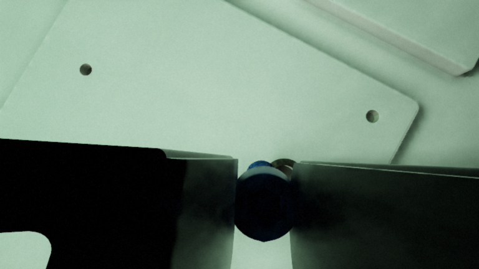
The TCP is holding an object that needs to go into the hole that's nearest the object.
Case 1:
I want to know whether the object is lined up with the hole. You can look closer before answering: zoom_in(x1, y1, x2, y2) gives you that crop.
zoom_in(200, 110, 320, 230)
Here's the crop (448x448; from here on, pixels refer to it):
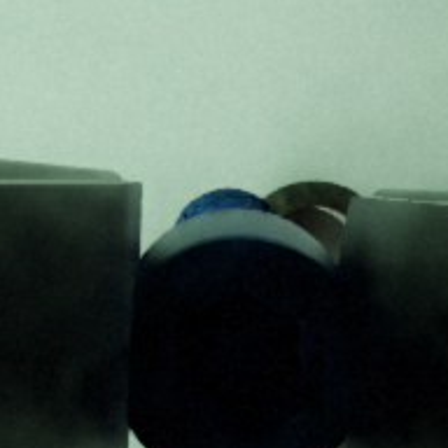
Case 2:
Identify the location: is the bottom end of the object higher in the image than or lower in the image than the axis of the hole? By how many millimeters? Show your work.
Leading end at [228, 244], hole at [314, 263]
Gap along the axis ≈ 9.2 mm
Pushed straight in, it lands at [226, 241]
Its miss has a component of 22.5 px toward the top of the picture
Scale that way ≈ 12.97 px/mm
Offset = 22.5 / 12.97 = 1.7 mm
=> higher, 1.7 mm
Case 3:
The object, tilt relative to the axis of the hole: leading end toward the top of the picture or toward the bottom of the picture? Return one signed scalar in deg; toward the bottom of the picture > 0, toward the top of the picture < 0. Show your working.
Leading end at [228, 244]
20 mm back along its center line: [233, 318]
If it were straight, that would be at [232, 254]
The difference has a component of 64.5 px toward the bottom of the picture
At about 18.43 px/mm, that's 64.5 / 18.43 = 3.5 mm
Its rear end leans asin(3.5 / 20) = 10° that way, so its leading end points toward the top of the picture
=> -10
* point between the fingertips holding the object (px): [226, 255]
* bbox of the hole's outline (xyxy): [257, 206, 372, 321]
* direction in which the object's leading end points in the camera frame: [0.05, -0.08, 1.00]
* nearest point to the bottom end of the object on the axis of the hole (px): [324, 269]
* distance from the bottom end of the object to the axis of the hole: 7.0 mm
